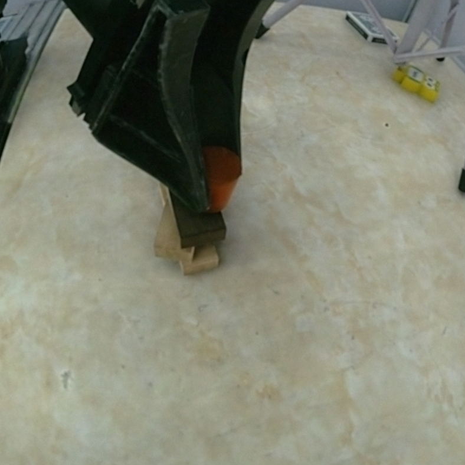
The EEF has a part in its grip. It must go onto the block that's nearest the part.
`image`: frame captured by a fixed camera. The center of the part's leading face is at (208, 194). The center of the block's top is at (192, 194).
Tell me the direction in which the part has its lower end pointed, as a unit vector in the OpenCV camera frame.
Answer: [-0.34, 0.55, 0.76]
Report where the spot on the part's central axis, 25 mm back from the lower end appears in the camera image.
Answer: (216, 168)
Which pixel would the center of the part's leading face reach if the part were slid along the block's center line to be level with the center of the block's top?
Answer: (207, 198)
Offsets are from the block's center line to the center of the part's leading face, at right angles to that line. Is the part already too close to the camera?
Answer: Yes
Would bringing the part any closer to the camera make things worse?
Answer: Yes
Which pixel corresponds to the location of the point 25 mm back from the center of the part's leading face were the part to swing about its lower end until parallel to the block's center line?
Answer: (209, 168)
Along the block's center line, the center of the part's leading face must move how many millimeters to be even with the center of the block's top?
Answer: 4.1 mm
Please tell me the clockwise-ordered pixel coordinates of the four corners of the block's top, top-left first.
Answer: (162, 165), (204, 158), (227, 228), (179, 238)
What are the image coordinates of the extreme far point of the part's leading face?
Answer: (208, 177)
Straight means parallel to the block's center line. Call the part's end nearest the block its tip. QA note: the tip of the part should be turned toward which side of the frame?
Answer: Right
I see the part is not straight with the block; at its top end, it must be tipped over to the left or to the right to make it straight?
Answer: It must be tipped to the left.
